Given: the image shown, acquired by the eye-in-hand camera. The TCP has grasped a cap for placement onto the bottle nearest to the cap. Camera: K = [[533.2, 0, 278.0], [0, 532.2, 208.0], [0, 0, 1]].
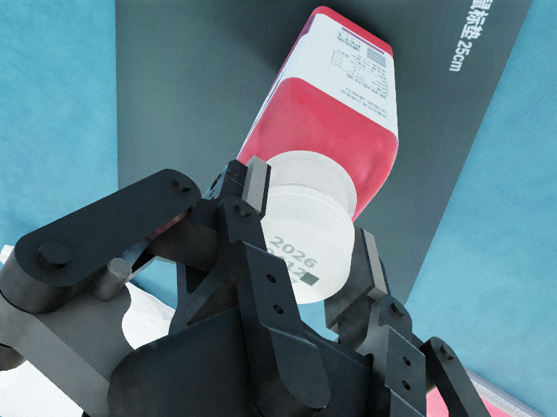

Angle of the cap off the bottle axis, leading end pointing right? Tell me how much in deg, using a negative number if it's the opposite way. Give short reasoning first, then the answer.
Leading end at (296, 230)
10 mm back along its center line: (291, 250)
If it were straight, that would be at (292, 248)
The difference has a component of 0.0 px left
At about 3.01 px/mm, that's 0.0 / 3.01 = 0.0 mm
Its back end leans asin(0.0 / 10) = 0° that way
Answer: 0
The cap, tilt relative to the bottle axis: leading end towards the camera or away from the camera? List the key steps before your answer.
Leading end at (296, 230)
10 mm back along its center line: (291, 250)
If it were straight, that would be at (292, 248)
The difference has a component of 2.9 px away from the camera
At about 2.35 px/mm, that's 2.9 / 2.35 = 1.2 mm
Its back end leans asin(1.2 / 10) = 7° that way, so its leading end points towards the camera
Answer: Towards
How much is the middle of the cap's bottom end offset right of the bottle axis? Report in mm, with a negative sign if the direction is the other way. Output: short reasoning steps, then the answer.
Leading end at (296, 230), bottle at (296, 224)
Gap along the axis ≈ 3.5 mm
Pushed straight on, it lands at (297, 224)
Its miss has a component of 0.8 px right
Scale that way ≈ 2.84 px/mm
Offset = 0.8 / 2.84 = 0.3 mm
Answer: 0.3
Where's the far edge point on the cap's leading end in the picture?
(287, 268)
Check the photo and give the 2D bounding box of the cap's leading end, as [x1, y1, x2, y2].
[239, 184, 354, 270]
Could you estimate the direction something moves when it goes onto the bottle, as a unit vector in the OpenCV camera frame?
[0.16, -0.55, 0.82]
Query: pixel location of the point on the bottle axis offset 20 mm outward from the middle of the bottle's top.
(289, 259)
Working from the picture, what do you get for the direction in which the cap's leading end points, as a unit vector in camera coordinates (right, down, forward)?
[0.18, -0.64, 0.75]
